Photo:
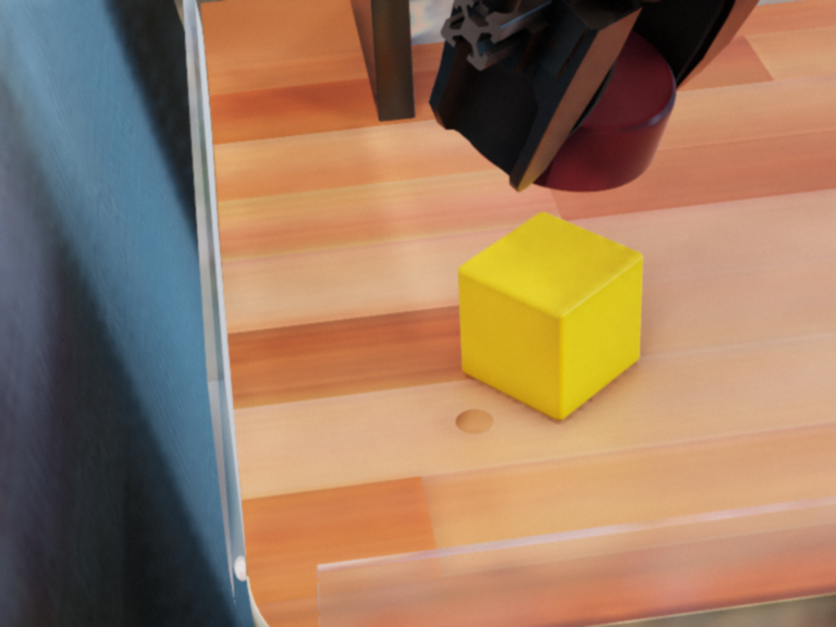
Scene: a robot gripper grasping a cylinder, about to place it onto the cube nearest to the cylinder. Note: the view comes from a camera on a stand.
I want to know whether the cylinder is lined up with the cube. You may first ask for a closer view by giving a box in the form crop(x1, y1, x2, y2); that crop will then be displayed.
crop(380, 40, 740, 400)
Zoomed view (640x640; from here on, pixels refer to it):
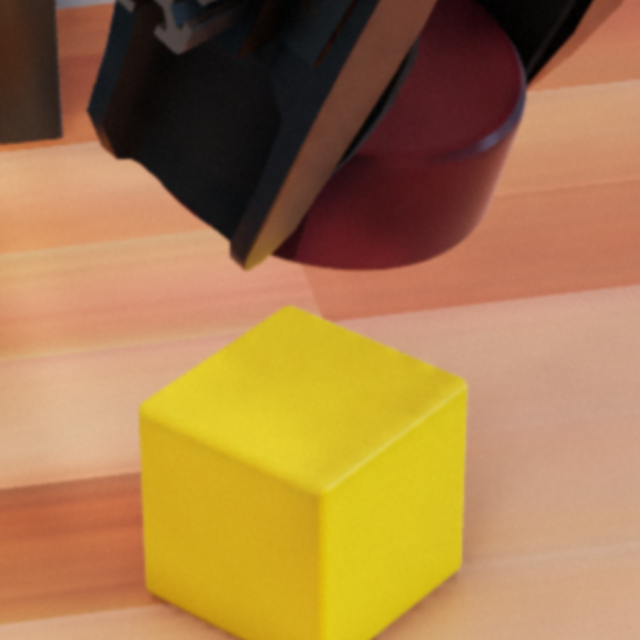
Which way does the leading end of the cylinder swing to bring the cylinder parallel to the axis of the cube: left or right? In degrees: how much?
14.1 degrees right
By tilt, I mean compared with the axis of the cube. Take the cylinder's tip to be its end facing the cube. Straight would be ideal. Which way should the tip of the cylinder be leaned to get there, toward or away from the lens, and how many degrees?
Toward the lens, 7.9°
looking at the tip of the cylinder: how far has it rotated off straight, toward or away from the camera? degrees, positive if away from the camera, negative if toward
+7.9°
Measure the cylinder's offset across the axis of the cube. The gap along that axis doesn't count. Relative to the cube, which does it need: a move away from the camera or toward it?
away
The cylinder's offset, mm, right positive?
1 mm
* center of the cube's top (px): [302, 390]
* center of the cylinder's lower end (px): [310, 156]
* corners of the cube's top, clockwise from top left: [133, 402], [286, 299], [471, 378], [319, 489]
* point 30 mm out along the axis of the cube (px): [301, 175]
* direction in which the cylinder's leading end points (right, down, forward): [-0.19, 0.70, 0.69]
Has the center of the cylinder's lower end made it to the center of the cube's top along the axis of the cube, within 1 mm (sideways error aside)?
no
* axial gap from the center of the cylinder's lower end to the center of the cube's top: 33 mm
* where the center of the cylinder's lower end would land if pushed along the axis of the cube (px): [311, 398]
